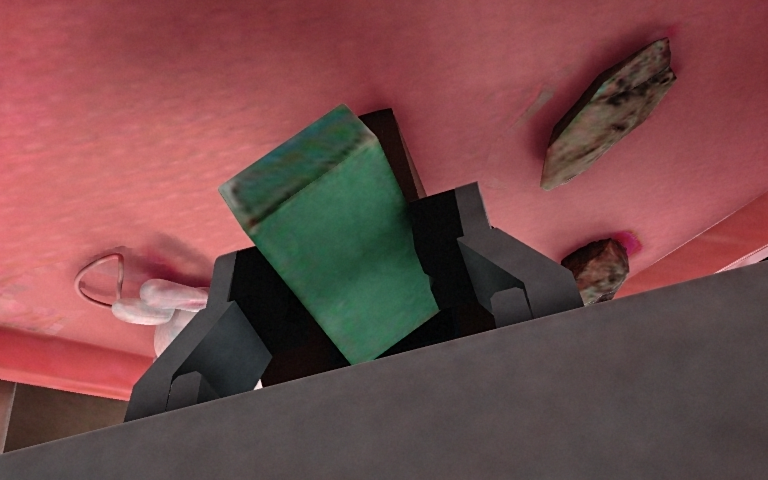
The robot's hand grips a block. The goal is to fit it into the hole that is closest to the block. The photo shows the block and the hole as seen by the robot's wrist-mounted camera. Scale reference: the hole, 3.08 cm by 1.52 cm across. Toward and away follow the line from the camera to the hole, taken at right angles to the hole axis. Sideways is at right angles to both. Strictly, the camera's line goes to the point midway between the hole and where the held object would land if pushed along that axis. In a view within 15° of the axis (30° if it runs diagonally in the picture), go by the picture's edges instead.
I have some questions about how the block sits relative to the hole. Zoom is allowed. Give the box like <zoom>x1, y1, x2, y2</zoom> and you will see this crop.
<zoom>200, 110, 520, 430</zoom>
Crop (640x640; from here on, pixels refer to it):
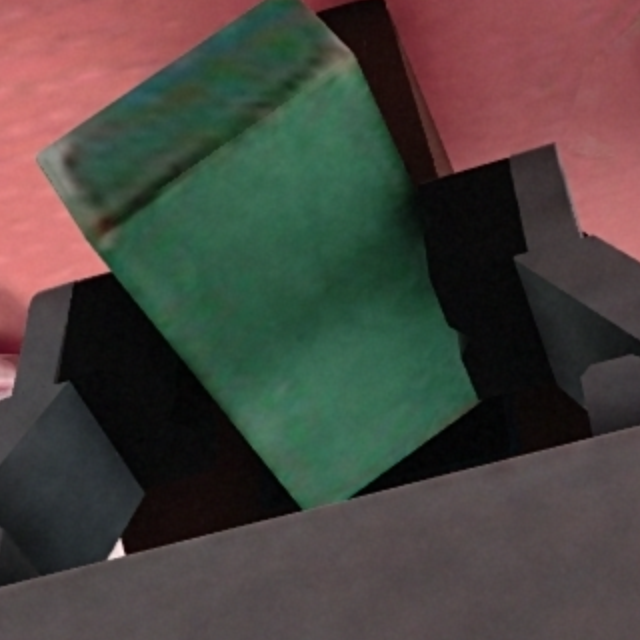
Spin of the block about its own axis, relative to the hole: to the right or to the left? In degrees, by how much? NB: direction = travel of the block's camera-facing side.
27° right
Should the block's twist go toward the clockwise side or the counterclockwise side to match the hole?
clockwise
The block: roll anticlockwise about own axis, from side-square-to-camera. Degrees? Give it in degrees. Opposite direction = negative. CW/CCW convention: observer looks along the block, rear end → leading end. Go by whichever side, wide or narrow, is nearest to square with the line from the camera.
5
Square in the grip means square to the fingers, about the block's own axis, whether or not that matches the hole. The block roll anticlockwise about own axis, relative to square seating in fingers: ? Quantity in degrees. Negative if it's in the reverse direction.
25
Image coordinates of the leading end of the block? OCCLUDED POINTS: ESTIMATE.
[383, 419]
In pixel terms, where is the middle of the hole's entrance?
[383, 423]
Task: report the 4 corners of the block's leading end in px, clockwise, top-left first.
[264, 450], [447, 318], [505, 387], [314, 526]
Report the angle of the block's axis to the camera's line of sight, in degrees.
32
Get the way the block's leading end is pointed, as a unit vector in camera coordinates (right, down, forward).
[0.29, 0.55, 0.79]
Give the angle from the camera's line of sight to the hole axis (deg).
32
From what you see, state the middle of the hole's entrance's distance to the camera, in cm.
17.9 cm
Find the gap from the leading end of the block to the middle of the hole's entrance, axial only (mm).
1.1
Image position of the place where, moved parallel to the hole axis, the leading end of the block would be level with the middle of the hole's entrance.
[385, 423]
